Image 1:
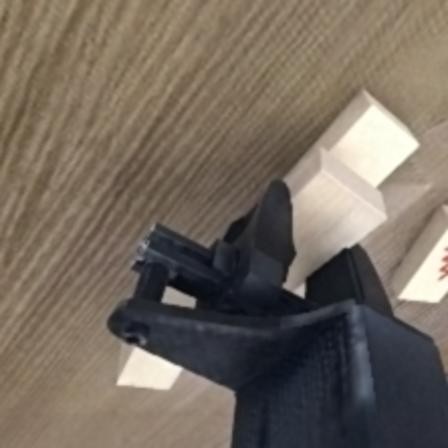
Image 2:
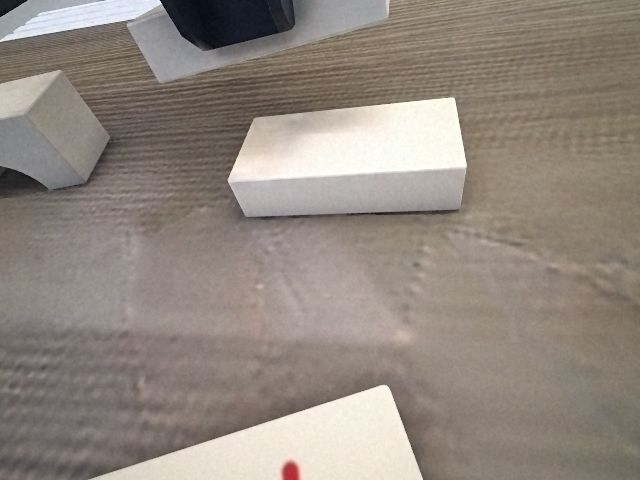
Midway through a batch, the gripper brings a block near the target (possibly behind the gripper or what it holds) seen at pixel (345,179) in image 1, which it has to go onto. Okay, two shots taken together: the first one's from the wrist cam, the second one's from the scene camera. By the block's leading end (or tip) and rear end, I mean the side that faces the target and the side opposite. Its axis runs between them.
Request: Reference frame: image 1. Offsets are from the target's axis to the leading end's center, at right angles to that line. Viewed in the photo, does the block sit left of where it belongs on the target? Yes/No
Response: Yes
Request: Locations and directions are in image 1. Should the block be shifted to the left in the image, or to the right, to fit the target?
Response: It should be shifted to the right.
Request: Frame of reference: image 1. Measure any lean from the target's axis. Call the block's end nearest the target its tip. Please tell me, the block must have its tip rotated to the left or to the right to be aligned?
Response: To the left.
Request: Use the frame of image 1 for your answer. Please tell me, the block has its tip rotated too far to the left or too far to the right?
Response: Too far to the right.
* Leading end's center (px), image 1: [297, 220]
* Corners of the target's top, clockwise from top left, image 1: [372, 103], [421, 145], [323, 238], [273, 212]
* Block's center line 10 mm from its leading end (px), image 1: [297, 238]
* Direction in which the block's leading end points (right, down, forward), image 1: [-0.01, -0.70, 0.71]
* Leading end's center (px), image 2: [276, 37]
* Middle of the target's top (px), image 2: [343, 137]
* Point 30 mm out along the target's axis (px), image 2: [323, 18]
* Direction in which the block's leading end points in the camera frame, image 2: [0.28, 0.70, 0.65]
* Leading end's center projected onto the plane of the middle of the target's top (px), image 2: [295, 107]
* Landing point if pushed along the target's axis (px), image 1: [289, 188]
